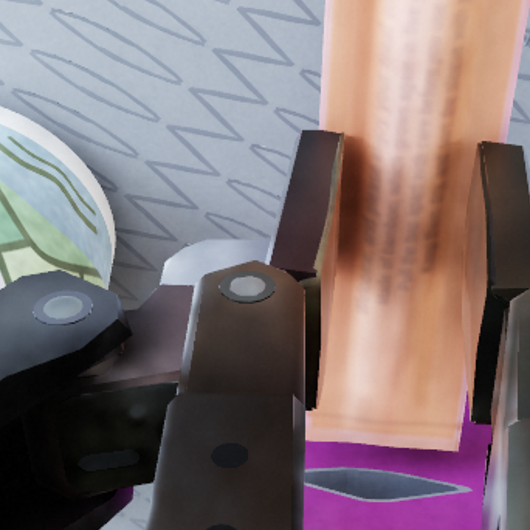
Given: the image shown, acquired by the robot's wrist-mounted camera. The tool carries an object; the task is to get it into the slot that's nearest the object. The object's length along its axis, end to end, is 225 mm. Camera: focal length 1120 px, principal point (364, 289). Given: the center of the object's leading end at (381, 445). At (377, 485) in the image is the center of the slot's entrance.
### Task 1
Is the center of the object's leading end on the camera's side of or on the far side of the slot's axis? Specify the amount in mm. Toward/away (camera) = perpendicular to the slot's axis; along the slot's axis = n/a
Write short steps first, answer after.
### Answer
Leading end at (381, 445), slot at (377, 485)
Gap along the axis ≈ 8.4 mm
Pushed straight in, it lands at (377, 478)
Its miss has a component of 6.8 px away from the camera
Scale that way ≈ 4.35 px/mm
Offset = 6.8 / 4.35 = 1.6 mm
Answer: far side, 1.6 mm
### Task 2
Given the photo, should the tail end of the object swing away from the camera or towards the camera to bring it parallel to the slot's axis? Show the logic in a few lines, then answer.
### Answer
Leading end at (381, 445)
50 mm back along its center line: (407, 194)
If it were straight, that would be at (406, 201)
The difference has a component of 6.9 px away from the camera
At about 3.91 px/mm, that's 6.9 / 3.91 = 1.8 mm
Its tail end leans asin(1.8 / 50) = 2° that way, so its leading end points towards the camera
Answer: towards
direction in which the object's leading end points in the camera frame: [-0.06, 0.80, 0.60]
